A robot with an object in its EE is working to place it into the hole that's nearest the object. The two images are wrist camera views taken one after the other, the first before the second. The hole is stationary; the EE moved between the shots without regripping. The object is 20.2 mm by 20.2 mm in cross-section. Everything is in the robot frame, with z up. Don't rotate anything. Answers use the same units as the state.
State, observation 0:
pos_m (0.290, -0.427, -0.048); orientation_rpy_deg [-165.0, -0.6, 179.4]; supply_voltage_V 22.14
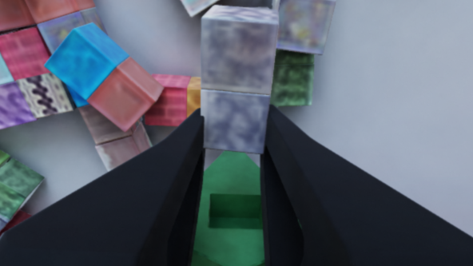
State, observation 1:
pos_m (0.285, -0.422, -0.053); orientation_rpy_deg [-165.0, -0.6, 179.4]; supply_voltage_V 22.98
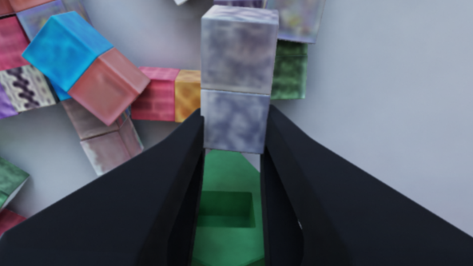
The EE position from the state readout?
(0.285, -0.422, -0.053)
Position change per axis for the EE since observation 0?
(-0.005, 0.005, -0.005)
